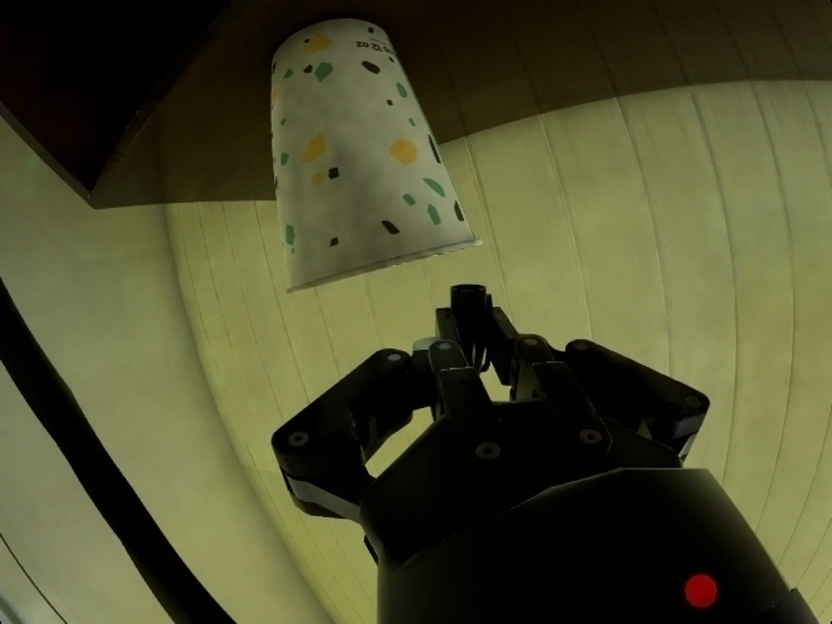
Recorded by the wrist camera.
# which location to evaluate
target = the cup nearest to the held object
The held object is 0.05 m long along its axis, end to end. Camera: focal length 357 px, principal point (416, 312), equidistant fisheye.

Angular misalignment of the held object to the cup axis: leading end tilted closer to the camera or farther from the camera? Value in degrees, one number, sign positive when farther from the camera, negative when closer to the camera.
-6
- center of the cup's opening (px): (382, 268)
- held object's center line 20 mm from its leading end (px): (468, 328)
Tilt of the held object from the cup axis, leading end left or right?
right
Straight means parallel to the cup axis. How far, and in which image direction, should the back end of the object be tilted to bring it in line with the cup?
12° to the right
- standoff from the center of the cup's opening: 18.0 mm
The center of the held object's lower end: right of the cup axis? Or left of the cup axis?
right
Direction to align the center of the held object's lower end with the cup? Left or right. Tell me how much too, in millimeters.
35.9 mm left
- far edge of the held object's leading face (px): (466, 284)
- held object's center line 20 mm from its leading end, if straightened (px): (477, 327)
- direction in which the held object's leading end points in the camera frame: [-0.04, -0.97, -0.25]
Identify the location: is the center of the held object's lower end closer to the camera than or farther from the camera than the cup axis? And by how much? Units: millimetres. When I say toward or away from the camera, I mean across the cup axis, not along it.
Can't tell exactly from this view: probably between 7.0 mm farther and 28.0 mm farther. I'd look again from closer, or from another side.
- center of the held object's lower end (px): (468, 287)
